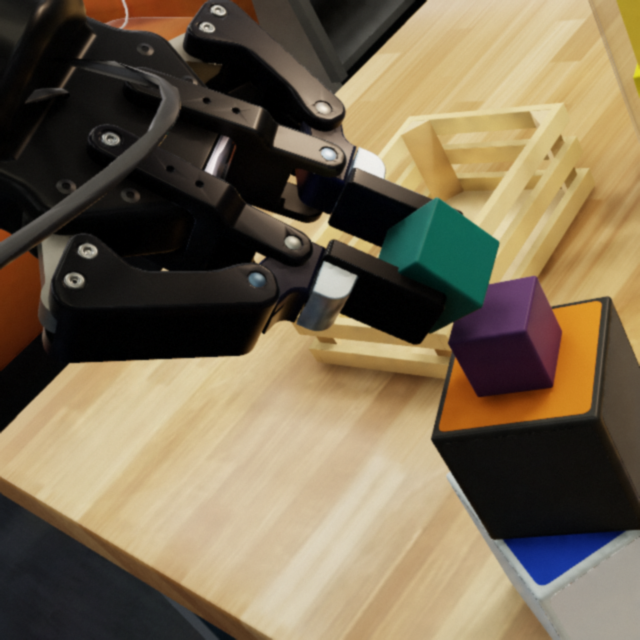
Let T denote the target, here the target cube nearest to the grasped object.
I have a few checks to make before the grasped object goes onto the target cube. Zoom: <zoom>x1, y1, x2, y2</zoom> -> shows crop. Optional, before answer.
<zoom>360, 170, 570, 380</zoom>
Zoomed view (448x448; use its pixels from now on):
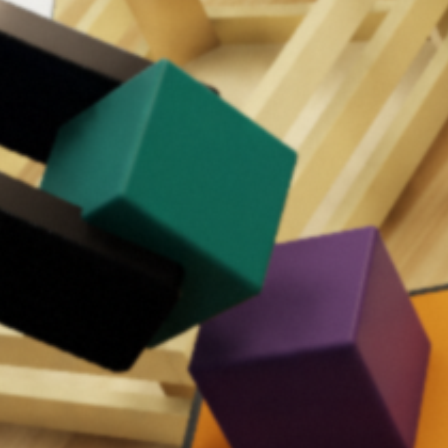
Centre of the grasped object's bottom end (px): (224, 254)
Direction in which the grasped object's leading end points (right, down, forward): [0.80, 0.51, 0.32]
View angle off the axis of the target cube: 53.2 degrees
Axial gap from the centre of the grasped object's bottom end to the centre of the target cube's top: 10.5 mm
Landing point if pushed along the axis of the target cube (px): (252, 307)
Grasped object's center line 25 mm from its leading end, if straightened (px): (154, 119)
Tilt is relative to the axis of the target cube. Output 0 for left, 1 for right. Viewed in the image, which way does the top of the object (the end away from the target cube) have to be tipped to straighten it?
1
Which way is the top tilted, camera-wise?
Away from the camera.
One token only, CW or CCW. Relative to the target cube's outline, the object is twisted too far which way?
CW
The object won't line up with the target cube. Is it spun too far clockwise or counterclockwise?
It's spun 8.6° too far clockwise.
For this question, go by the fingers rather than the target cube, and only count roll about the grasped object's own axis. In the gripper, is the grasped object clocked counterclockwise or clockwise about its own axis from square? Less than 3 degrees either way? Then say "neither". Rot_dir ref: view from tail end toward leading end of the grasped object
Clockwise
